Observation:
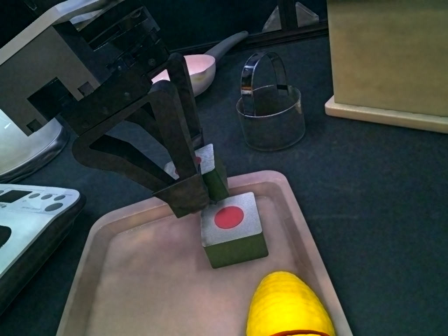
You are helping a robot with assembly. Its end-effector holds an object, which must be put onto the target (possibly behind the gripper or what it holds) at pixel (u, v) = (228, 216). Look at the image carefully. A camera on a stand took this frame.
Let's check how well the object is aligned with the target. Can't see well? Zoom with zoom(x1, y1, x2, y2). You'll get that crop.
zoom(140, 120, 310, 290)
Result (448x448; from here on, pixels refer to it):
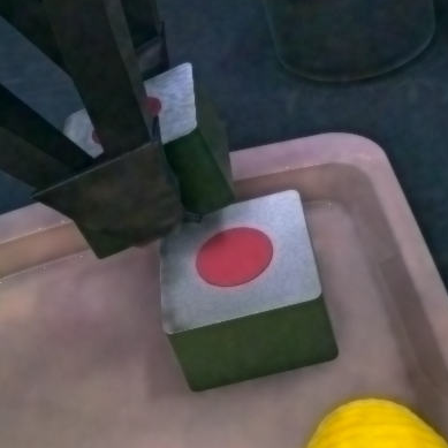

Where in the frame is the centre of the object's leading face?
(166, 192)

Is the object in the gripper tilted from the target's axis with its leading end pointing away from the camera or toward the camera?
Toward

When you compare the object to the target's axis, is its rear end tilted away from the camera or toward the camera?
Away

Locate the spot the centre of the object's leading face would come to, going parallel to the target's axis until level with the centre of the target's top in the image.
(172, 209)

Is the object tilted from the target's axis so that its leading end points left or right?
Right

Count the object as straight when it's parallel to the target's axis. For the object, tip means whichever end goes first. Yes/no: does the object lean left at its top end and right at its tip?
yes

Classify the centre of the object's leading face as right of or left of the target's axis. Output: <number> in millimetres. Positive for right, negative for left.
-10

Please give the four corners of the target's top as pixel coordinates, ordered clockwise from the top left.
(157, 220), (298, 185), (323, 295), (160, 334)

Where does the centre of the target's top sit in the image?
(233, 254)

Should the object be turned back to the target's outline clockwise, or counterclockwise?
clockwise

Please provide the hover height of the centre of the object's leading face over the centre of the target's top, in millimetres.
6 mm

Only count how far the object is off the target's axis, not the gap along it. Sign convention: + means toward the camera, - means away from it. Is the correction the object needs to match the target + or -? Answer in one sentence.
The correction is +.

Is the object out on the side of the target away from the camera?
Yes
